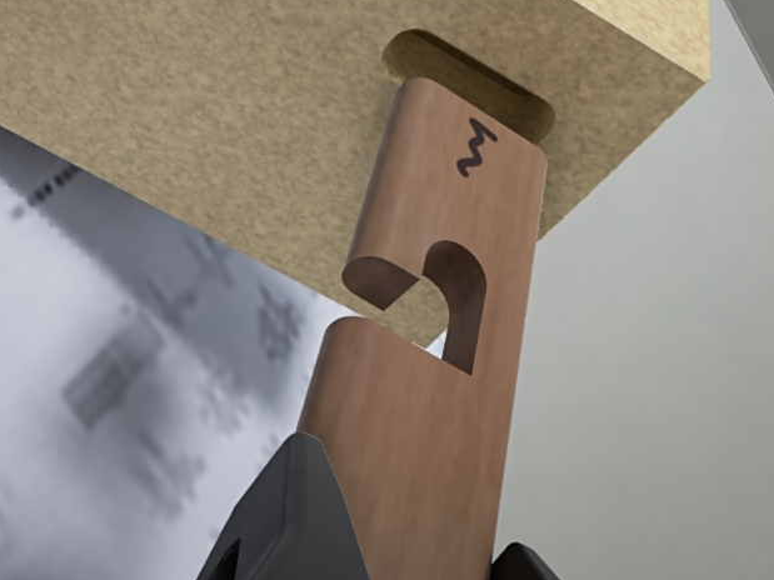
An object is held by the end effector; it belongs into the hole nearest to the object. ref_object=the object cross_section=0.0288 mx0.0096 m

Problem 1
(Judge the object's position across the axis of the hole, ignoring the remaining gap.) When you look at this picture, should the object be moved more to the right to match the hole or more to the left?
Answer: left
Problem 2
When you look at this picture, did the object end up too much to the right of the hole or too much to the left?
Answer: right
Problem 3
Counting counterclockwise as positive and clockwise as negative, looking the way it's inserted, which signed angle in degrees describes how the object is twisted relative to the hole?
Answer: -3°
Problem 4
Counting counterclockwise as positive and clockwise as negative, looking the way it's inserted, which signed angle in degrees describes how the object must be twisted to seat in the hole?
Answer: 3°
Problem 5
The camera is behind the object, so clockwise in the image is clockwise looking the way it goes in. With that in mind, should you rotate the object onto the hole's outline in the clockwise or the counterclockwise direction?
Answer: Rotate it in the counterclockwise direction.
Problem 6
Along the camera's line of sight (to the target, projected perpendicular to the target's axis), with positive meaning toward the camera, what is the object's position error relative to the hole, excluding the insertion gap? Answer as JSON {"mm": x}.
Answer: {"mm": -3}
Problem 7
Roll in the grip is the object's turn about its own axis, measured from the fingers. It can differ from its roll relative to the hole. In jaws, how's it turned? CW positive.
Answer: +2°
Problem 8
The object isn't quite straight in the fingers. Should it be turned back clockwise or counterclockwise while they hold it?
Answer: It should be turned back counterclockwise, 2 degrees.
